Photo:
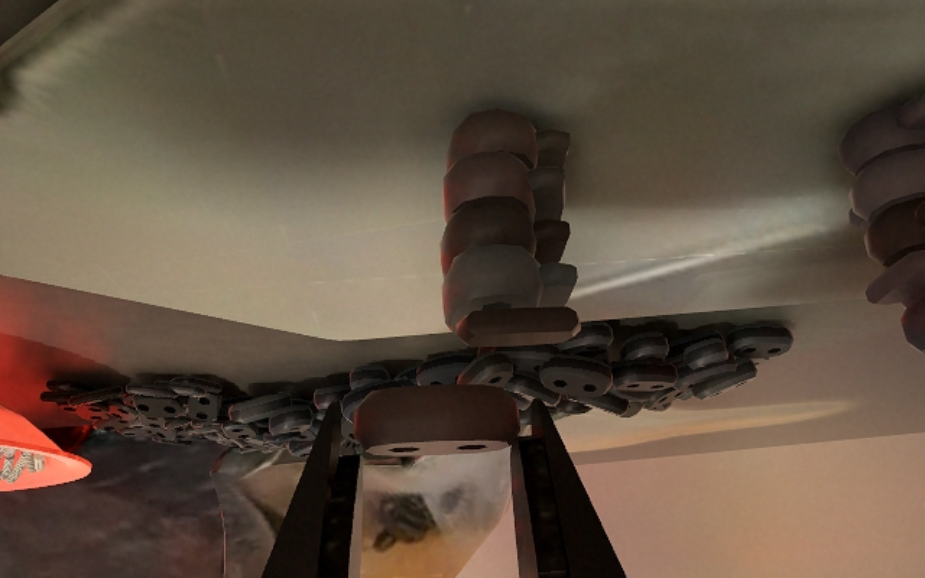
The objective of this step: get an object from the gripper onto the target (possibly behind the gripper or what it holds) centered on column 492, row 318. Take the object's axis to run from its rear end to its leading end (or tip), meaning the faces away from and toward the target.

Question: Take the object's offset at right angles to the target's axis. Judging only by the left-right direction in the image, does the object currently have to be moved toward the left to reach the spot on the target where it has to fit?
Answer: No
